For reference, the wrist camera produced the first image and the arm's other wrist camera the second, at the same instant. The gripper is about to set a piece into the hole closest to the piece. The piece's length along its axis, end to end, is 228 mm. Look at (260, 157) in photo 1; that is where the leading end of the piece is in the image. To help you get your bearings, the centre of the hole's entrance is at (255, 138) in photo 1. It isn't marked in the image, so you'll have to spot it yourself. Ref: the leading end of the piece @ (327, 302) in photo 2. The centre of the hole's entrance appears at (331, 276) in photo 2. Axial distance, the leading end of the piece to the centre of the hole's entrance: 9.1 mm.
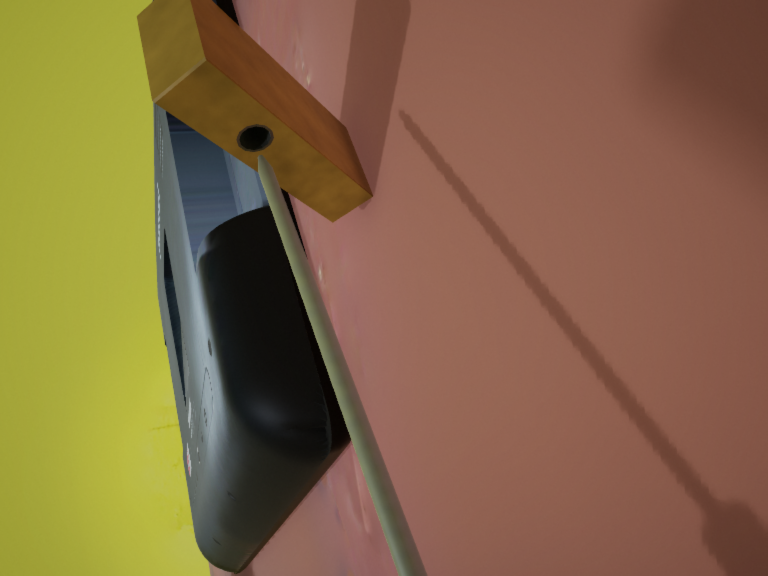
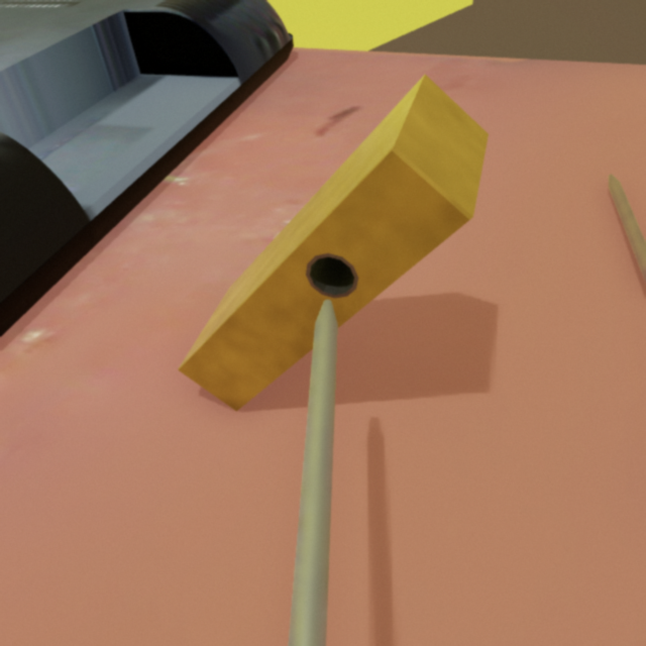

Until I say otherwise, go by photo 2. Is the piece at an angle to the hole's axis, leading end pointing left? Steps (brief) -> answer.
Leading end at (327, 302)
50 mm back along its center line: (313, 537)
If it were straight, that would be at (227, 536)
The difference has a component of 77.3 px right
At about 7.84 px/mm, that's 77.3 / 7.84 = 9.9 mm
Its back end leans asin(9.9 / 50) = 11° that way, so its leading end points left
Answer: yes
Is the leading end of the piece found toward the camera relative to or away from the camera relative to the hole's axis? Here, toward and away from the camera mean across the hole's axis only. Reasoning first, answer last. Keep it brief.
Photo 2: leading end at (327, 302), hole at (331, 276)
Photo 1: leading end at (260, 157), hole at (255, 138)
Let g be the gap along the axis, d the offset away from photo 2's camera, and s the offset to the right in photo 2
s ≈ 1.3 mm
In photo 2 it looks 4.8 mm out along the axis: 0.63 g + 0.78 d - 0.01 s = 4.8
In photo 1 it looks 0.0 mm across the axis (right is positive): 0.75 d + 0.66 s = 0.0
Solving: g = 9.1 mm, d = -1.1 mm
Answer: toward
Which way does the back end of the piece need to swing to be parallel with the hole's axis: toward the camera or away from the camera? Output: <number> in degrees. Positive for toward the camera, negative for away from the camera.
-7
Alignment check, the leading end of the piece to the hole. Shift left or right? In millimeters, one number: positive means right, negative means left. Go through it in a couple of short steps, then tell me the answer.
Leading end at (327, 302), hole at (331, 276)
Gap along the axis ≈ 9.1 mm
Pushed straight in, it lands at (339, 274)
Its miss has a component of 6.6 px right
Scale that way ≈ 5.03 px/mm
Offset = 6.6 / 5.03 = 1.3 mm
Answer: -1.3
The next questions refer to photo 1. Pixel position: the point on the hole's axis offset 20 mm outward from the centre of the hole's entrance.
(270, 190)
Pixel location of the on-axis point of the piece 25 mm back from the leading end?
(280, 210)
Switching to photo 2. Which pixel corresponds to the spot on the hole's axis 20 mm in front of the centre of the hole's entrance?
(302, 341)
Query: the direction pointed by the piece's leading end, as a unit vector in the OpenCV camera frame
[0.04, -0.61, 0.79]
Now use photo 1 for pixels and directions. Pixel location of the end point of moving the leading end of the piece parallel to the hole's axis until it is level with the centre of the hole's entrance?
(254, 134)
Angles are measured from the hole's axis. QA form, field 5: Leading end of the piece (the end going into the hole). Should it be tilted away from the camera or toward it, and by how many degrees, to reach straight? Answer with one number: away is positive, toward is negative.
-13°
